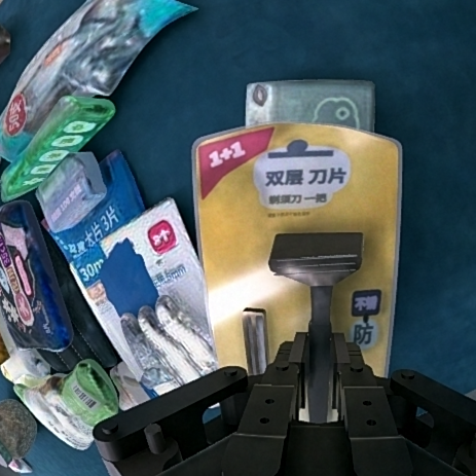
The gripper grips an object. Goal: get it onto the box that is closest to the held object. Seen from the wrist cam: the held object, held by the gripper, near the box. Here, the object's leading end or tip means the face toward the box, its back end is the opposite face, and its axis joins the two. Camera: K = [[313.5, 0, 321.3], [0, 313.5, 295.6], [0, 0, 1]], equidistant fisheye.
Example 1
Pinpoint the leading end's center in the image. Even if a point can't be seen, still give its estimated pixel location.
(300, 318)
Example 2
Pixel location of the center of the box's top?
(303, 301)
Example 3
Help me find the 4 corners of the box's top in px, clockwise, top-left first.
(242, 80), (376, 81), (347, 445), (260, 442)
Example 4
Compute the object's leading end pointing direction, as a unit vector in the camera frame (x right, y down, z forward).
[0.00, -0.38, 0.93]
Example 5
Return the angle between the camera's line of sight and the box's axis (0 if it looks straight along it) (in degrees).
23.6°
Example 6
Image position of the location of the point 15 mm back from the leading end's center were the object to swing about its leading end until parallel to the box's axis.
(298, 333)
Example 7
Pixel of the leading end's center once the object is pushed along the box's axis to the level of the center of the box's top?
(303, 288)
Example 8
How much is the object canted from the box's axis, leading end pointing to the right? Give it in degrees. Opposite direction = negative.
0.4
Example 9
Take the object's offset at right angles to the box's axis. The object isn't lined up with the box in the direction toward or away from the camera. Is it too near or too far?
Too near
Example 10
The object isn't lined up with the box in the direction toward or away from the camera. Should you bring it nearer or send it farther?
Farther
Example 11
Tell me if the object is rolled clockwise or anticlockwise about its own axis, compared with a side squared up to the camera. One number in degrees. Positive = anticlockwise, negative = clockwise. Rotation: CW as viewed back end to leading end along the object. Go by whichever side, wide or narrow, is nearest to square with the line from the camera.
8.6
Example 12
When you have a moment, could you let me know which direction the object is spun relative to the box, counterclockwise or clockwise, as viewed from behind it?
Counterclockwise
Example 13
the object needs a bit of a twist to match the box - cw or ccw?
cw
